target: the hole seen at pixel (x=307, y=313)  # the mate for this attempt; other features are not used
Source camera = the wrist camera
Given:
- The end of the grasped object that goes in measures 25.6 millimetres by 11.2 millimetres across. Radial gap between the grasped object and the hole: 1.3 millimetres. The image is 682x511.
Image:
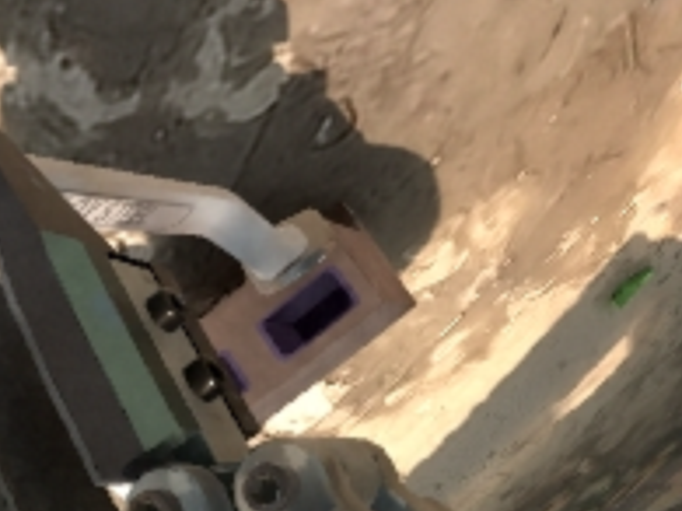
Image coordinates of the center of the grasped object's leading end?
(302, 252)

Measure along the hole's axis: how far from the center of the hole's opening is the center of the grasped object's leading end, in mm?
Unclear from this far: about 9 to 41 mm. A closer look would help.

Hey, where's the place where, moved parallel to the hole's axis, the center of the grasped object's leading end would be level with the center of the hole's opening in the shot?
(329, 258)

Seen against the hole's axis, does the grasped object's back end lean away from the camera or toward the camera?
Toward

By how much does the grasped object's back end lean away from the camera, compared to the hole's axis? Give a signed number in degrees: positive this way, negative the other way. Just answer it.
-3

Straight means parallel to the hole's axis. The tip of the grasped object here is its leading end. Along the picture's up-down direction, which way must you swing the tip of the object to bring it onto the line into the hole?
Downward

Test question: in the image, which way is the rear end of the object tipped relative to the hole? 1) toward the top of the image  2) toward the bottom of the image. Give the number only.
2

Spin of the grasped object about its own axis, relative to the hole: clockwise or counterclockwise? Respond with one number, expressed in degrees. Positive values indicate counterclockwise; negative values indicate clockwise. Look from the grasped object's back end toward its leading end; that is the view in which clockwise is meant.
0

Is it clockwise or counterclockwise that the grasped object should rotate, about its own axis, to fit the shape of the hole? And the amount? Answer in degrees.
0°

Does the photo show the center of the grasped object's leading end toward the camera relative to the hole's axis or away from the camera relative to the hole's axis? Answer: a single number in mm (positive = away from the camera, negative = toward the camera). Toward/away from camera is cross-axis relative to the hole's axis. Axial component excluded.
-4.5

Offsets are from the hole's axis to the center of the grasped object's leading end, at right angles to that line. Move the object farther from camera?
Yes
